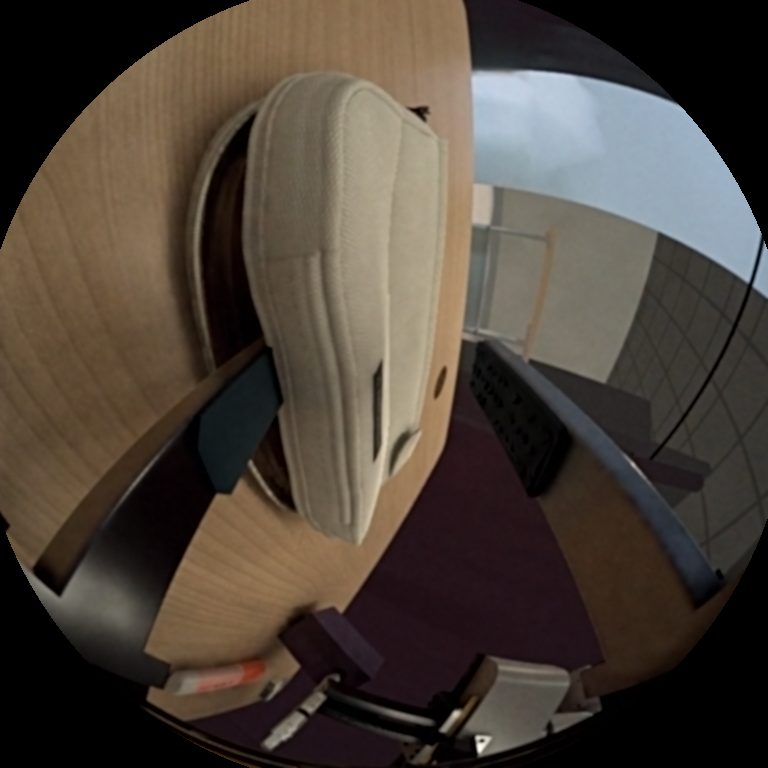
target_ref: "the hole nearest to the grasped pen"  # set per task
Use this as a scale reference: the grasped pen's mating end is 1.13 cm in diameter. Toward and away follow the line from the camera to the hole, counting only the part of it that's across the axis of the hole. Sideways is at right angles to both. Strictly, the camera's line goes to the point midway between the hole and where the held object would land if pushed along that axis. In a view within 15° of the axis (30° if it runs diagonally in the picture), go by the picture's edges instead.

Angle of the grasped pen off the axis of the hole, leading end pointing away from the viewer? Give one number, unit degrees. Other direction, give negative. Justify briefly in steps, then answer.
If it were straight, the grasped pen would be seen about 29° from end-on
It's seen about 24° from end-on
Its rear end leans 29 - 24 = 5° toward the viewer, so its leading end points away from the viewer
Answer: 5

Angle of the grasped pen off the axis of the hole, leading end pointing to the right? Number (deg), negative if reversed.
-2

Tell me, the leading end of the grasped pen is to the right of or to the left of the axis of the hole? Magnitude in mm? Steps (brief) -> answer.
Leading end at (337, 674), hole at (338, 674)
Gap along the axis ≈ 1.9 mm
Pushed straight in, it lands at (338, 673)
Its miss has a component of 0.5 px to the left
Scale that way ≈ 1.08 px/mm
Offset = 0.5 / 1.08 = 0.5 mm
Answer: 0.5 mm left

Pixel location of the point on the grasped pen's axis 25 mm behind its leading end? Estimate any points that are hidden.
(330, 682)

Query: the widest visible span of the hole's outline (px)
14

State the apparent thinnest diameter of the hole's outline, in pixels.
11

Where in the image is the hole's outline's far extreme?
(334, 678)

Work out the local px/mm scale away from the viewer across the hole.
0.9

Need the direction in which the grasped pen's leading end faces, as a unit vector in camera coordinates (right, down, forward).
[0.08, 0.64, 0.77]

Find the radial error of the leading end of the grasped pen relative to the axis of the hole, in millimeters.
0.5
